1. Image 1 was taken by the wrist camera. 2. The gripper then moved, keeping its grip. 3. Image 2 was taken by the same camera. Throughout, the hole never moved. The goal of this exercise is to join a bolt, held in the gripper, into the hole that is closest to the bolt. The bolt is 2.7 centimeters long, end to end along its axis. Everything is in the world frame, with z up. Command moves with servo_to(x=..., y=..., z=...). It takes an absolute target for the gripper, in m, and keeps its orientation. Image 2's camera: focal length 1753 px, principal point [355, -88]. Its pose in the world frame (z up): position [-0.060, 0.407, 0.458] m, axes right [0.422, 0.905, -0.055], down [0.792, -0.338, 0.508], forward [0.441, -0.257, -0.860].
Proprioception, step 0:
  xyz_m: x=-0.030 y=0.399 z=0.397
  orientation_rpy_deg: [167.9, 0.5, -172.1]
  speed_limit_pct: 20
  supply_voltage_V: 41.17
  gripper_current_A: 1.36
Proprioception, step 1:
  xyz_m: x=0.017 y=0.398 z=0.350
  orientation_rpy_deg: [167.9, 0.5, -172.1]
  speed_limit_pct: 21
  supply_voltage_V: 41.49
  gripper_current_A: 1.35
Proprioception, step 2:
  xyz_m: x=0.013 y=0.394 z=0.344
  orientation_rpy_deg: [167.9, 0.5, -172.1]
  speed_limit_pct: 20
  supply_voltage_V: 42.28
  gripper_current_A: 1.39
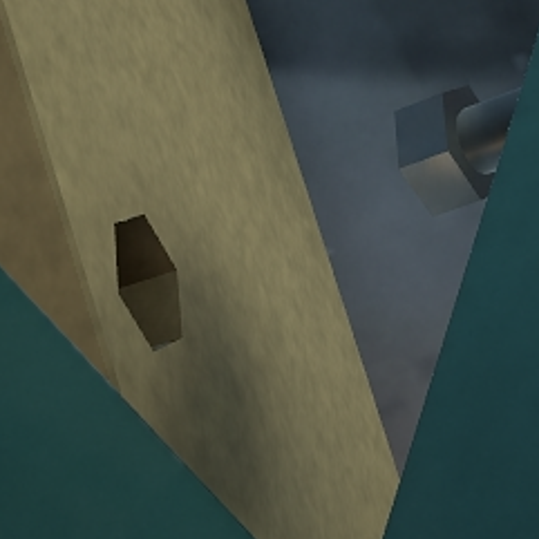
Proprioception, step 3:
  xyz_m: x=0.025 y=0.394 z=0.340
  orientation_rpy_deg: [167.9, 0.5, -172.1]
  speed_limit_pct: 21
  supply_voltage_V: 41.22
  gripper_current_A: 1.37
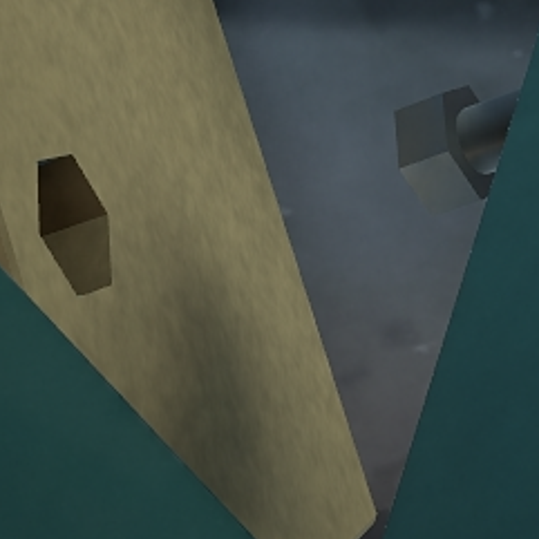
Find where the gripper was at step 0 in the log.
x=-0.030 y=0.399 z=0.397
